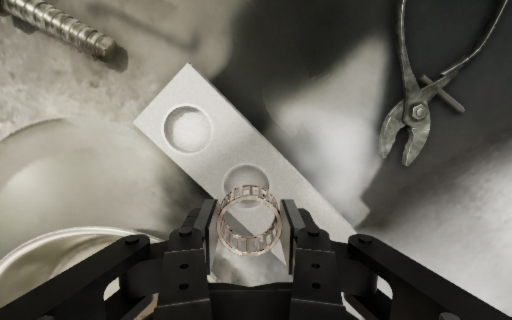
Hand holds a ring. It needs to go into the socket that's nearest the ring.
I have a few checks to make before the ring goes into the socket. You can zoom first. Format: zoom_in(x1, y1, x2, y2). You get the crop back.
zoom_in(160, 60, 340, 240)
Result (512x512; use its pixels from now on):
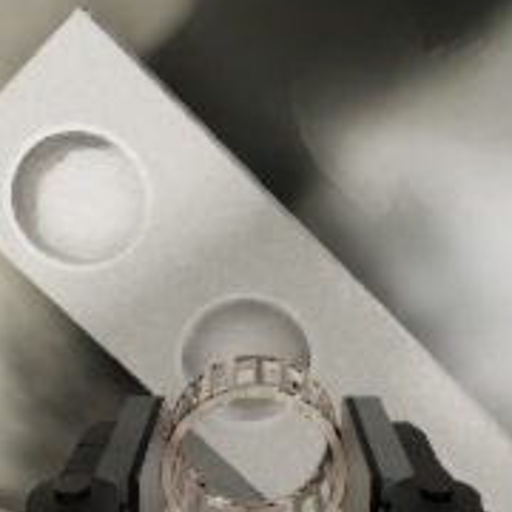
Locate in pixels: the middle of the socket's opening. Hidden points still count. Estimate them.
(246, 361)
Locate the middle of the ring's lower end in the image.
(254, 435)
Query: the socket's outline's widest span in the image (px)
129
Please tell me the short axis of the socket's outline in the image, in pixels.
122
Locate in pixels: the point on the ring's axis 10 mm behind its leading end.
(254, 456)
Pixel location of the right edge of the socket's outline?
(310, 364)
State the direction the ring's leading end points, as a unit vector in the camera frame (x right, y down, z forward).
[-0.02, -0.22, 0.98]
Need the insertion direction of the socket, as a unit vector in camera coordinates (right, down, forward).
[-0.01, -0.22, 0.98]
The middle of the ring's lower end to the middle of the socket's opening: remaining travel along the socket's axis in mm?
Hard to tell at this size: probably 73 to 99 mm. A closer look would help.
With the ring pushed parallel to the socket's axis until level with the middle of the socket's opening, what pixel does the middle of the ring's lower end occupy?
(258, 326)
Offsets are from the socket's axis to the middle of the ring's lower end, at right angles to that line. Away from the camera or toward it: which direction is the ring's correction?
Away from the camera.
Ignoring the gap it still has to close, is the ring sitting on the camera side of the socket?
Yes
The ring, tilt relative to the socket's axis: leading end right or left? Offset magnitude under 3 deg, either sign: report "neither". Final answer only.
neither
